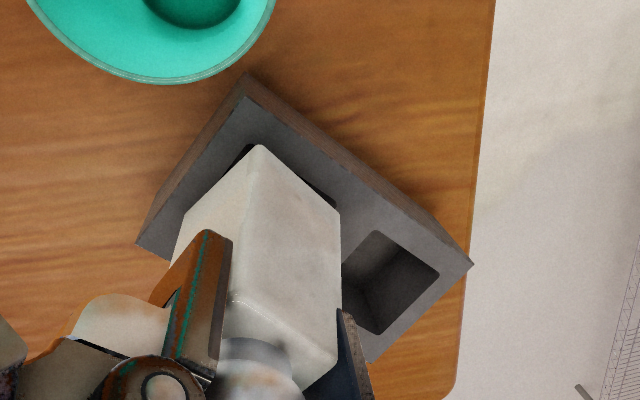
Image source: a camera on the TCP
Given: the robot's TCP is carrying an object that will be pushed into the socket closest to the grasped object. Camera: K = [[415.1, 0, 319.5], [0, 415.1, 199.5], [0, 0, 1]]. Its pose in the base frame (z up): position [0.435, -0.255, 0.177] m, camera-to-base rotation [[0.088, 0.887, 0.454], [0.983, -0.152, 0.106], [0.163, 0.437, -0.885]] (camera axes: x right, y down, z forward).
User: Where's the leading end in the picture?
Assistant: (263, 215)
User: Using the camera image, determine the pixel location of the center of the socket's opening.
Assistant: (262, 215)
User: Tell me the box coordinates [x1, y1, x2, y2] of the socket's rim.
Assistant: [182, 140, 339, 279]
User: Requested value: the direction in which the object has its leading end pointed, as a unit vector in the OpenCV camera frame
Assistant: [-0.05, -0.50, 0.87]
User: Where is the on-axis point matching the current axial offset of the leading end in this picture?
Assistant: (262, 221)
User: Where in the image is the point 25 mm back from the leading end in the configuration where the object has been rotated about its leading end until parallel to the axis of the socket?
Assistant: (267, 260)
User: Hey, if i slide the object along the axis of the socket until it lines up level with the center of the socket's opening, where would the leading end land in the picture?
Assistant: (262, 209)
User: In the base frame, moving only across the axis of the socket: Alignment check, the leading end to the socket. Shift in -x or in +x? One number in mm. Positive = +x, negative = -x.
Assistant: +2.3
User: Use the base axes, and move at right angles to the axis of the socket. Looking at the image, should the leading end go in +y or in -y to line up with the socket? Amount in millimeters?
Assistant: 0.4 mm -y
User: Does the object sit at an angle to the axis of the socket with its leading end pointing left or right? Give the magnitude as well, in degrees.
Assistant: 7° right
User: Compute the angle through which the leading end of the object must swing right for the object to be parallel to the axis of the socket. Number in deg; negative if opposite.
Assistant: -7
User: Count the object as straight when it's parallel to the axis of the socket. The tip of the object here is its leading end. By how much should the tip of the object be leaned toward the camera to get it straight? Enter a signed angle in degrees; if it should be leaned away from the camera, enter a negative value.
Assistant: -4°
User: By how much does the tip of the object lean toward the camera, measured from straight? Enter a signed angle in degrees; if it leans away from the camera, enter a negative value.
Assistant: 4°
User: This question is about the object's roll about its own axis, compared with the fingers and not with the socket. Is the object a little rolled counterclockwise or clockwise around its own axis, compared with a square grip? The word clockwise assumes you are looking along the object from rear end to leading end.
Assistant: Clockwise
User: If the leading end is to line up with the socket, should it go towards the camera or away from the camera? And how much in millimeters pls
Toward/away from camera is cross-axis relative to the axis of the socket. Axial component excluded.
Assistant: 2.3 mm away
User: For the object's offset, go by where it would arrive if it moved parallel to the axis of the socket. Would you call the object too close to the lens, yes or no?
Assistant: Yes
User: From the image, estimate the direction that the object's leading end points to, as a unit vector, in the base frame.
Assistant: [-0.05, 0.12, -0.99]
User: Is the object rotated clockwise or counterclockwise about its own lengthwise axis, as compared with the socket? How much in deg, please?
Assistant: 6° clockwise
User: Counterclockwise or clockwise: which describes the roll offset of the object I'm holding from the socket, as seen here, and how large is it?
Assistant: Clockwise, 6°.
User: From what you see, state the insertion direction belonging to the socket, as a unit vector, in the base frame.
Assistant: [0.00, 0.00, -1.00]
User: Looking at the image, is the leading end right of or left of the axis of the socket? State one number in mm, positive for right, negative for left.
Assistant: +0.3
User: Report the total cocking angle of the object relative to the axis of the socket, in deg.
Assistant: 8
